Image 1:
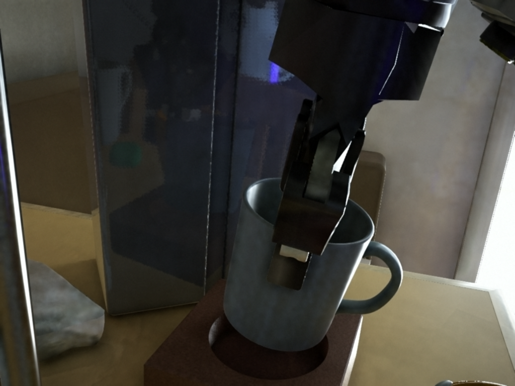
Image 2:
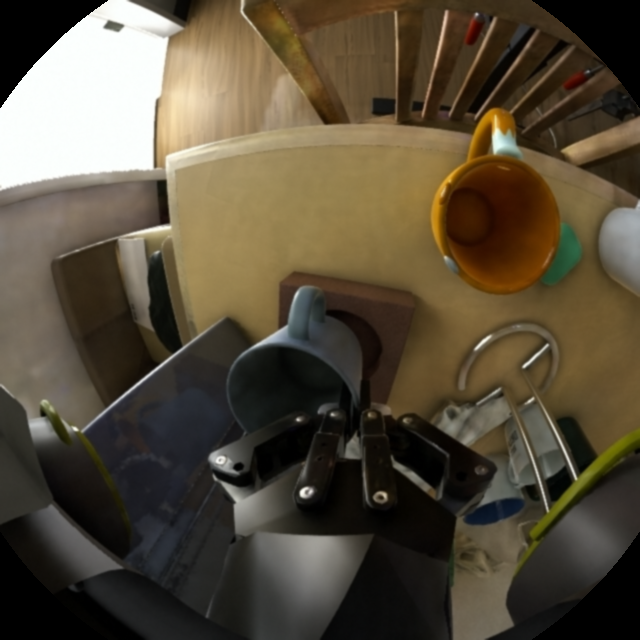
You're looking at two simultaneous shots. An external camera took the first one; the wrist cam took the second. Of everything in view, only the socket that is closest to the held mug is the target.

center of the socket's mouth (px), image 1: (268, 337)
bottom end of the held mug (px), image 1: (275, 313)
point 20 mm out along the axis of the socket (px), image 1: (271, 313)
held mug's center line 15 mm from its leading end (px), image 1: (280, 296)
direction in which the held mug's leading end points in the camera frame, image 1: [-0.23, 0.88, 0.42]
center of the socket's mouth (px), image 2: (337, 351)
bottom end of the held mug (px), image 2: (319, 355)
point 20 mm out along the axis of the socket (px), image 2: (332, 363)
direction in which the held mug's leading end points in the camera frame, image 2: [0.22, -0.26, 0.94]
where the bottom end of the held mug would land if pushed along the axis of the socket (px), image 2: (322, 348)
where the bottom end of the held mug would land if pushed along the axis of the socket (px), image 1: (273, 326)

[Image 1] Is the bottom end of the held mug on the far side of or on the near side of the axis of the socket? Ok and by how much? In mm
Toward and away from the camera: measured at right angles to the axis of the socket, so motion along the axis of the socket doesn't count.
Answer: 13.9 mm to the far side

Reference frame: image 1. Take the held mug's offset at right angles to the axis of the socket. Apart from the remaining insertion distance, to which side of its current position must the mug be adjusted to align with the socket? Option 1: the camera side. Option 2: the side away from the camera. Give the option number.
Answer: 1

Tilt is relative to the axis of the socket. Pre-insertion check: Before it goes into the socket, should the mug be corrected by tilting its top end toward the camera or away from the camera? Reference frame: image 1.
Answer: Its top end should be tilted 3.5° away from the camera.

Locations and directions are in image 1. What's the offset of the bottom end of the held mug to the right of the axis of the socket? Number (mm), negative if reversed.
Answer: 2.9

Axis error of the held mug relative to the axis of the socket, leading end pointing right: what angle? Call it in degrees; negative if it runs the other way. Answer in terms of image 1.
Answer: -9.8

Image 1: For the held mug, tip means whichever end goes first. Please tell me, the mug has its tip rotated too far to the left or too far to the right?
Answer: Too far to the left.
